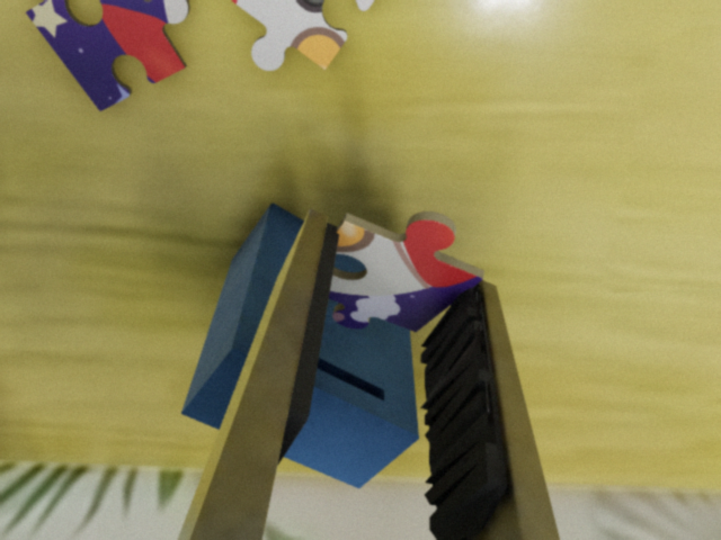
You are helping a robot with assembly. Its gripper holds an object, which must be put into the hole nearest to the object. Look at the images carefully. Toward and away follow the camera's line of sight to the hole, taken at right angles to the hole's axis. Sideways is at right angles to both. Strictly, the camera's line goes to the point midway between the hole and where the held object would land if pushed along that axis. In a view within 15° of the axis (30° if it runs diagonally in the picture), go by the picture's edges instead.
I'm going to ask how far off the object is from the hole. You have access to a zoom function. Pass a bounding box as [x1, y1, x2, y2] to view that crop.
[170, 50, 580, 460]
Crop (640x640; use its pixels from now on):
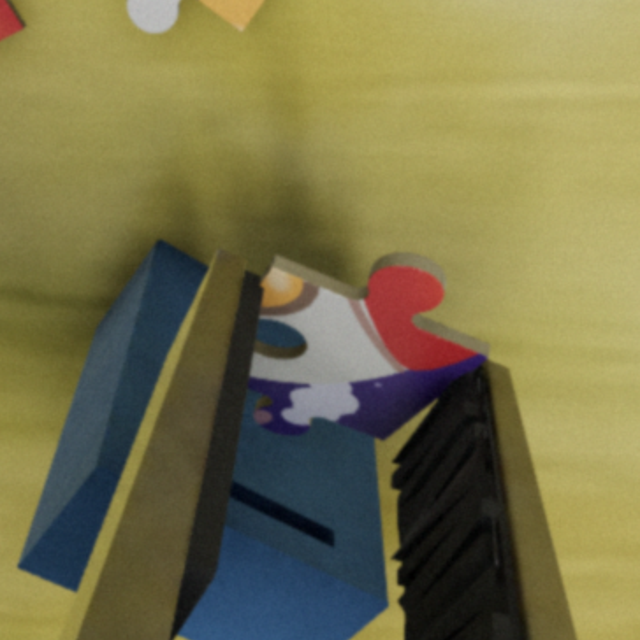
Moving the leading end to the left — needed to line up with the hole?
no
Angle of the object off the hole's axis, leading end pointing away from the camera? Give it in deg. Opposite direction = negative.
26
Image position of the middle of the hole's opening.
[257, 501]
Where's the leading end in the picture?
[273, 426]
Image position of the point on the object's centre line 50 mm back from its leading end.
[420, 269]
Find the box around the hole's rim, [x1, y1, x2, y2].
[173, 452, 334, 547]
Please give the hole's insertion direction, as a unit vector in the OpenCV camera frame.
[-0.57, 0.66, 0.49]
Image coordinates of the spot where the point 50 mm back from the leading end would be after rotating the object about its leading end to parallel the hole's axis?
[481, 197]
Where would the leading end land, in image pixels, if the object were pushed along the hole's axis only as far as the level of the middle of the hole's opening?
[230, 472]
